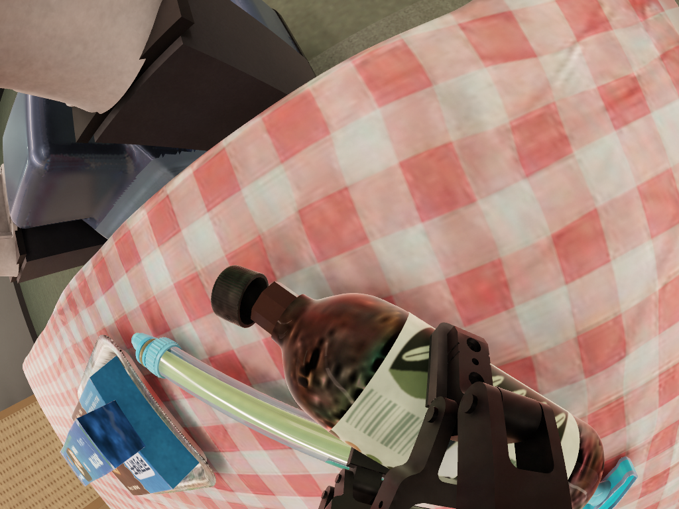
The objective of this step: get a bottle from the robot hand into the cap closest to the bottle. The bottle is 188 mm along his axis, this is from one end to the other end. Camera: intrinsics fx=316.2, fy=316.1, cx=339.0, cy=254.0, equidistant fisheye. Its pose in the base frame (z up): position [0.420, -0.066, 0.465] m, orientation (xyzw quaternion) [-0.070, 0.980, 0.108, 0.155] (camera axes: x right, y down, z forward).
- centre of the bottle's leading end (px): (265,300)
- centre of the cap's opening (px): (254,301)
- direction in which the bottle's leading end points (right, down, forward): [-0.82, -0.52, 0.22]
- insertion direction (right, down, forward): [-0.93, -0.25, 0.27]
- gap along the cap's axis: 5.7 mm
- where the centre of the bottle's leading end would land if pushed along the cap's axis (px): (256,296)
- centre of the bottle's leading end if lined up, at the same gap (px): (263,304)
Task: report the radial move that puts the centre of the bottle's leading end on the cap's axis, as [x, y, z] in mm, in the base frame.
[0.2, 1.9, 1.4]
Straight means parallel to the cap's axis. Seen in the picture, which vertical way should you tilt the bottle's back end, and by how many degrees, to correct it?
Up, 15.8°
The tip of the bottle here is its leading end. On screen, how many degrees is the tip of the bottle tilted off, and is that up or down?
15.8°, up
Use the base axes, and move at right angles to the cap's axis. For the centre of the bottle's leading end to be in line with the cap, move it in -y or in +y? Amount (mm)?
1.9 mm +y
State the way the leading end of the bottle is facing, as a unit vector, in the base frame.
[0.93, -0.37, -0.04]
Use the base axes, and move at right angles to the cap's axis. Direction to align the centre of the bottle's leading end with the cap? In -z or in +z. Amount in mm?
1.4 mm +z
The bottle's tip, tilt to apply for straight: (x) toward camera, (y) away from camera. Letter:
y
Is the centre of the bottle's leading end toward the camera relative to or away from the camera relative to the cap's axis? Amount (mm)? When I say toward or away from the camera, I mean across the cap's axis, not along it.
0.3 mm away
